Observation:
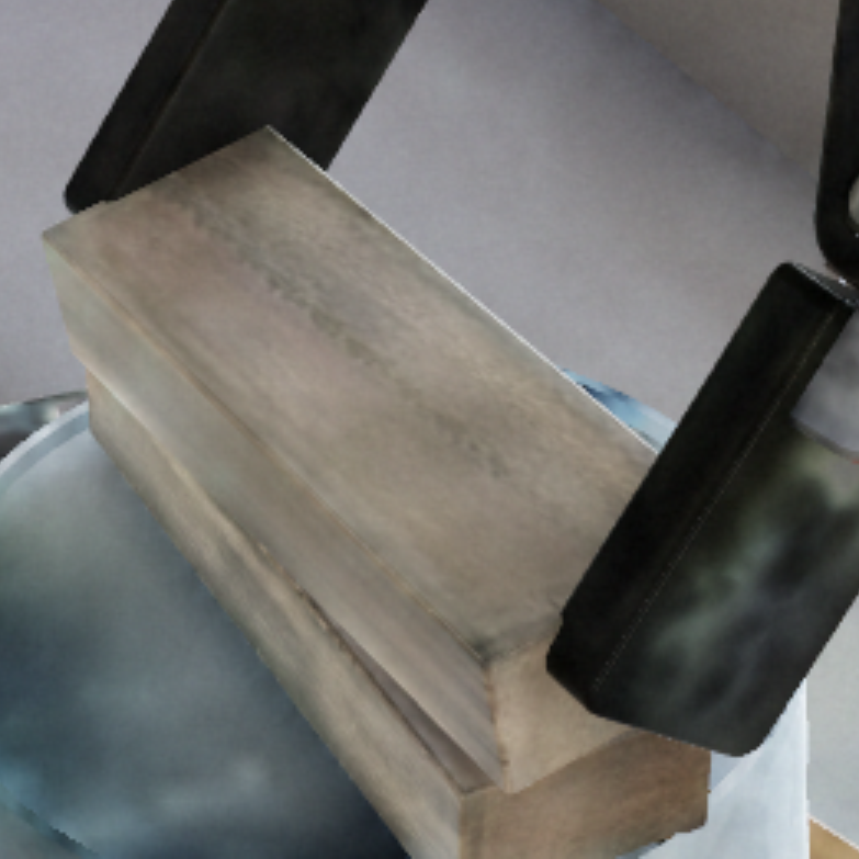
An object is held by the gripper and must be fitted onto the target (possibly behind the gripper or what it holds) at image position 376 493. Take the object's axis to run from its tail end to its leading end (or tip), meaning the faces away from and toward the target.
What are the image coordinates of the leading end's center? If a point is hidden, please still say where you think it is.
(389,494)
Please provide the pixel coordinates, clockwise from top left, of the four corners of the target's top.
(74,312), (308,240), (724,702), (458,802)
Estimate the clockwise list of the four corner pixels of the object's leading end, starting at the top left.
(70,354), (291,243), (762,657), (509,800)
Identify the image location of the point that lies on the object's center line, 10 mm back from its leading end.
(371,406)
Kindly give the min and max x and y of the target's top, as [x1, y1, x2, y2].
[74, 240, 724, 802]
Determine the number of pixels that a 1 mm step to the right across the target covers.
11.1
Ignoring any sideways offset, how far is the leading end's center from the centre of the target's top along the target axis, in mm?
6 mm
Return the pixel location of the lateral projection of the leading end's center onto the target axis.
(376,443)
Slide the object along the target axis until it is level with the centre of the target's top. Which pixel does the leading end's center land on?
(390,544)
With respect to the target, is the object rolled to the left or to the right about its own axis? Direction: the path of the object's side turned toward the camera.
Right
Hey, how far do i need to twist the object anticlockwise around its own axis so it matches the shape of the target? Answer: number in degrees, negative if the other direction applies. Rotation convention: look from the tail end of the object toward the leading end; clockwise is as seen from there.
-3.7
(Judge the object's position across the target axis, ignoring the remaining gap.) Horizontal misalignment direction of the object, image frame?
right
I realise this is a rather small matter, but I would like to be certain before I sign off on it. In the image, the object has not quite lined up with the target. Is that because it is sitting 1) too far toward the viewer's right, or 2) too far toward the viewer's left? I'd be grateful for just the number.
1
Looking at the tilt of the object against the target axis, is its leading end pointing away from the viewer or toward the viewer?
Away
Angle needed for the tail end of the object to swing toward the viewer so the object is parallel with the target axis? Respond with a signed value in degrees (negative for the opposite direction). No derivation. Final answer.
-1.5
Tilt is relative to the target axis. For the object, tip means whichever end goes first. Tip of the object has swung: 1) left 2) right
2
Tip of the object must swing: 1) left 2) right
1
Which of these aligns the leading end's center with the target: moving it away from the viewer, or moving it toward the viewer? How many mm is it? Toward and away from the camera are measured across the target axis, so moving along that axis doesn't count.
7 mm away
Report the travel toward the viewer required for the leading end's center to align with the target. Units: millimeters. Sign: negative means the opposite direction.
-7
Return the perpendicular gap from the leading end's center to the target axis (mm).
7
